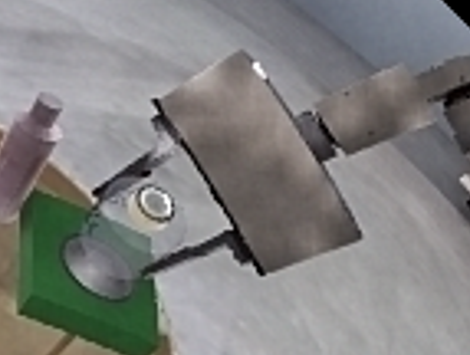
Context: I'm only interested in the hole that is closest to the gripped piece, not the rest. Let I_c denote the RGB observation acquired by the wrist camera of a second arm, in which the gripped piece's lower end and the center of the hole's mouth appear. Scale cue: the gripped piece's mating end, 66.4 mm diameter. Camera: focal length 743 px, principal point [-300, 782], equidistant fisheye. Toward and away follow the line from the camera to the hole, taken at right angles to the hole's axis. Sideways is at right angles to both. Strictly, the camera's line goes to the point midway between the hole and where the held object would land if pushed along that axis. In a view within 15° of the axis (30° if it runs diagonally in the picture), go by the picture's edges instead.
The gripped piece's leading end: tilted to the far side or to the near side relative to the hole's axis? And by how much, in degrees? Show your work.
If it were straight, the gripped piece would be seen about 52° from end-on
It's seen about 29° from end-on
Its rear end leans 52 - 29 = 23° to the near side, so its leading end points to the far side
So: 23° to the far side
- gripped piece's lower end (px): [116, 244]
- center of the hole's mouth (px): [99, 267]
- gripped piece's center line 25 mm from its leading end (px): [126, 234]
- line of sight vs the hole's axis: 50°
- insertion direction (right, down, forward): [0.00, -0.01, 1.00]
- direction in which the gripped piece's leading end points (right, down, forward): [0.20, -0.34, 0.92]

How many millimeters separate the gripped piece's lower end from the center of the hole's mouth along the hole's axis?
Can't tell exactly from this far: probably 0 to 72 mm. A closer look would help.
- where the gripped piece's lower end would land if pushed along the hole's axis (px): [98, 267]
